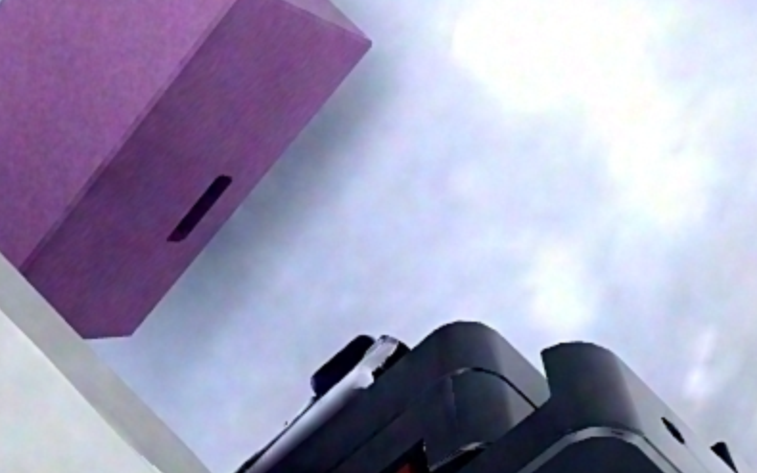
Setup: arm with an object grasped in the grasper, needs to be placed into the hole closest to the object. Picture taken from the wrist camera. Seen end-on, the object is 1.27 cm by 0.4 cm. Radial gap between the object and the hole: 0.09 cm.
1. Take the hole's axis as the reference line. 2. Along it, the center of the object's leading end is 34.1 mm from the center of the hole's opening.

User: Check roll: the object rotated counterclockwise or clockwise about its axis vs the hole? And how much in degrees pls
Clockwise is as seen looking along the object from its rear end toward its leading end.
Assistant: 0.8° clockwise
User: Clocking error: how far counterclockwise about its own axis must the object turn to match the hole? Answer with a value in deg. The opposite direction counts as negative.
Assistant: 0.8
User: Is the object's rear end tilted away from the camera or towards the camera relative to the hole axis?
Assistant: Towards
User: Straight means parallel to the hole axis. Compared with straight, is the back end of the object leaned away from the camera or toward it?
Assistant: Toward the camera
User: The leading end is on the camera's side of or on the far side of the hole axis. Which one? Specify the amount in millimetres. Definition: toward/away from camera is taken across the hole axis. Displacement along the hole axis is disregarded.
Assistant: 2.4 mm to the camera's side
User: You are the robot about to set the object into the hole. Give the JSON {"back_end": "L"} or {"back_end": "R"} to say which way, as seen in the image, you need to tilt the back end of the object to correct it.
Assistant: {"back_end": "R"}
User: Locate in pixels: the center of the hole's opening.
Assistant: (200, 209)
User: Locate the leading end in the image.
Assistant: (338, 355)
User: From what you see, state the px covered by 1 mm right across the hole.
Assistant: 6.2
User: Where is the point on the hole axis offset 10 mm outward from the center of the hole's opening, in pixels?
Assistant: (240, 251)
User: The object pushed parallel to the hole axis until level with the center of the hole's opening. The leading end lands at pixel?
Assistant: (196, 205)
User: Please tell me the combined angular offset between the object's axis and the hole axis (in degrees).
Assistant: 9.9
